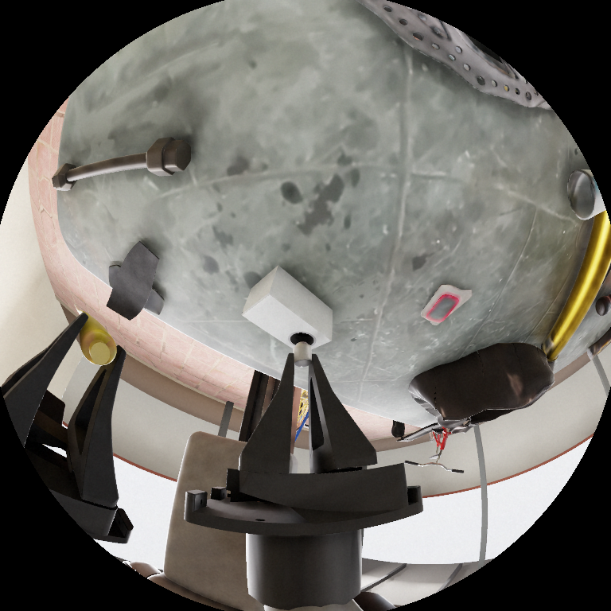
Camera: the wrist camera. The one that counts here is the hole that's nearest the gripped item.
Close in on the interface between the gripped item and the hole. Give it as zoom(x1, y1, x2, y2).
zoom(260, 290, 360, 390)
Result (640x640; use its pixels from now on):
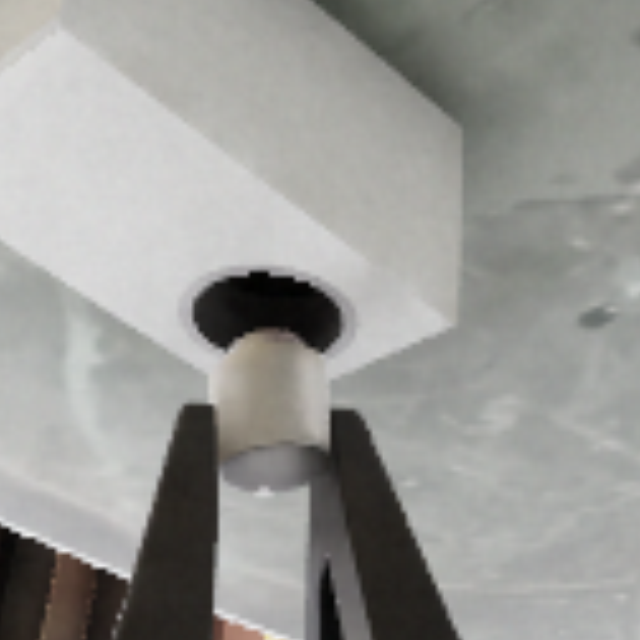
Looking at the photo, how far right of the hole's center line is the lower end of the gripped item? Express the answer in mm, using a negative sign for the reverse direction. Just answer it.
0.2
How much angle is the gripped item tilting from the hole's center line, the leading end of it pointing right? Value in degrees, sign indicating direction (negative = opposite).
-11.3
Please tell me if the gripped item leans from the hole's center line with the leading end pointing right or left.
left
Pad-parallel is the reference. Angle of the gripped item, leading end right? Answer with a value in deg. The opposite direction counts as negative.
-4.9
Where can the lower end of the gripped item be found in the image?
[265, 347]
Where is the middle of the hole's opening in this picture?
[267, 319]
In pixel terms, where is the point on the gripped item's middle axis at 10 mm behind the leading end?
[274, 431]
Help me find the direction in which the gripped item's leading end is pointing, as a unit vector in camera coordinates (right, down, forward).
[-0.10, -0.74, 0.67]
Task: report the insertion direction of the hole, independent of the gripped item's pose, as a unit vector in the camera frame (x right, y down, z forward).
[0.10, -0.71, 0.69]
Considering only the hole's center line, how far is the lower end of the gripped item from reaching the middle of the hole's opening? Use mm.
3.9 mm
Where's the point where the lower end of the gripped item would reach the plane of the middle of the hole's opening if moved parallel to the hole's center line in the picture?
[269, 317]
